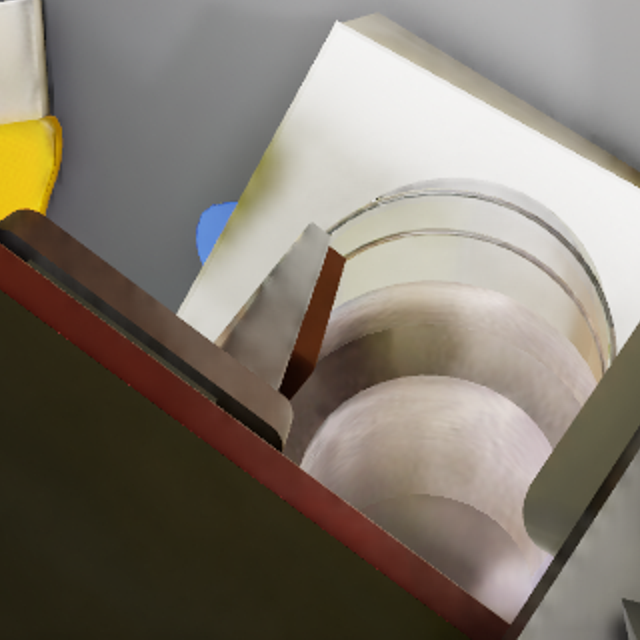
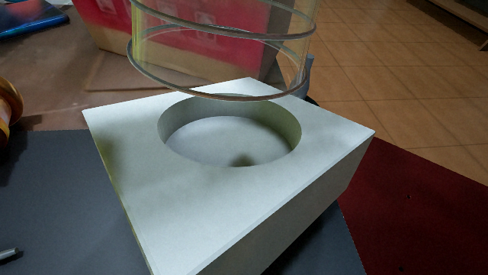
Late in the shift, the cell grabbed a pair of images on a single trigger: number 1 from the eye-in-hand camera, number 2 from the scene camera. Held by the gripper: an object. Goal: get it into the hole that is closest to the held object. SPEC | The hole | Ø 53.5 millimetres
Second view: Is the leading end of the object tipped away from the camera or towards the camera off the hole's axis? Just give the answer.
away

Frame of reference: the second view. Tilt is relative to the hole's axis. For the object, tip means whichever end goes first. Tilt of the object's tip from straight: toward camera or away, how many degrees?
Away, 9°

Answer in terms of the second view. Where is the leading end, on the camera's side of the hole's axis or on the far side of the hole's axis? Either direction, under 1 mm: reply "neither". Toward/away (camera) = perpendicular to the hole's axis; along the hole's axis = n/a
camera's side

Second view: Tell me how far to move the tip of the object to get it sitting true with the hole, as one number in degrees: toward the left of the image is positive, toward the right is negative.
-5°

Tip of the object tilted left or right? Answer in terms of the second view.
Left
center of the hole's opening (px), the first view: [453, 334]
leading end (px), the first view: [442, 354]
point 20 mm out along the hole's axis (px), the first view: [464, 362]
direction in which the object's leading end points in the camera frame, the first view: [0.05, -0.22, 0.97]
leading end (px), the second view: [223, 56]
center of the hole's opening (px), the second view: [231, 119]
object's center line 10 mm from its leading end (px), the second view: [226, 20]
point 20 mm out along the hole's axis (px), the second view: [234, 66]
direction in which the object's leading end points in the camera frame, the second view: [-0.16, 0.73, 0.67]
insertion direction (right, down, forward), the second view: [-0.08, 0.83, 0.56]
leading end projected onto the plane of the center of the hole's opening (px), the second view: [222, 122]
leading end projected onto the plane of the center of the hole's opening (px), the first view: [431, 322]

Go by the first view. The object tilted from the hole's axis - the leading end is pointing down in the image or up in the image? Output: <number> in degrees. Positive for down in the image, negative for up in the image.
-8

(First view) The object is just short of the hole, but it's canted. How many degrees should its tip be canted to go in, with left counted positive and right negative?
+6°

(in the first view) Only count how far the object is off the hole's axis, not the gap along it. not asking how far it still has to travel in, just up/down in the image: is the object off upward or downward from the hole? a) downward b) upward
b

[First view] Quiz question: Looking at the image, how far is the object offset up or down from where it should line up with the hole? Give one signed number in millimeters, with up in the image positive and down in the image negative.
+2 mm
